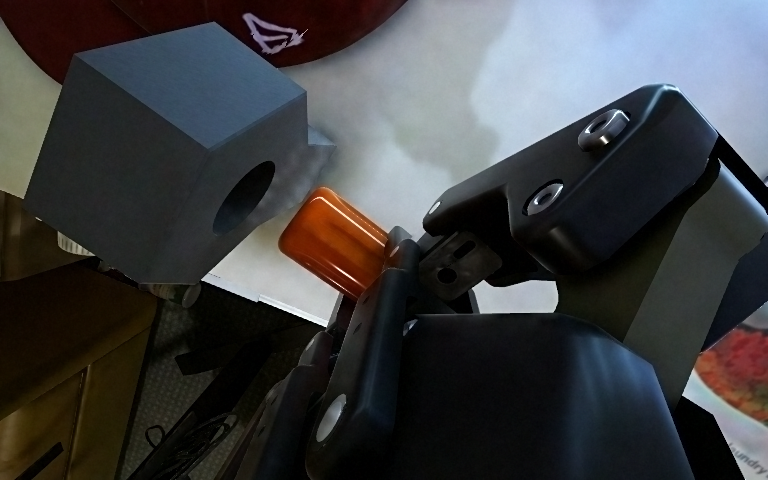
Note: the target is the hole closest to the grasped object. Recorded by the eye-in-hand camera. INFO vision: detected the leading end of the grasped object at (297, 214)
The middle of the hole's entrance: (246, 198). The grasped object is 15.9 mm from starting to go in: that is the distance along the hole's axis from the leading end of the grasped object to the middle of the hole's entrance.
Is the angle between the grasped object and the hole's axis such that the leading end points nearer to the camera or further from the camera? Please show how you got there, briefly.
If it were straight, the grasped object would be seen about 81° from end-on
It's seen about 88° from end-on
Its rear end leans 88 - 81 = 7° further from the camera, so its leading end points nearer to the camera
Answer: Nearer
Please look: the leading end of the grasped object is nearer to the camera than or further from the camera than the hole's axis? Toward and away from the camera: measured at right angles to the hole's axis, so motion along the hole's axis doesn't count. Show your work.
Leading end at (297, 214), hole at (246, 198)
Gap along the axis ≈ 15.9 mm
Pushed straight in, it lands at (262, 189)
Its miss has a component of 7.5 px further from the camera
Scale that way ≈ 0.83 px/mm
Offset = 7.5 / 0.83 = 9.0 mm
Answer: Further
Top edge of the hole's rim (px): (274, 162)
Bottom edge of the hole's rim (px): (217, 235)
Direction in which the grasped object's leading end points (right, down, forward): [-0.78, -0.59, -0.21]
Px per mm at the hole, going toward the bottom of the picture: 2.9
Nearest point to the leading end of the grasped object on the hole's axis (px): (283, 225)
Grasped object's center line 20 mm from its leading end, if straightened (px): (339, 244)
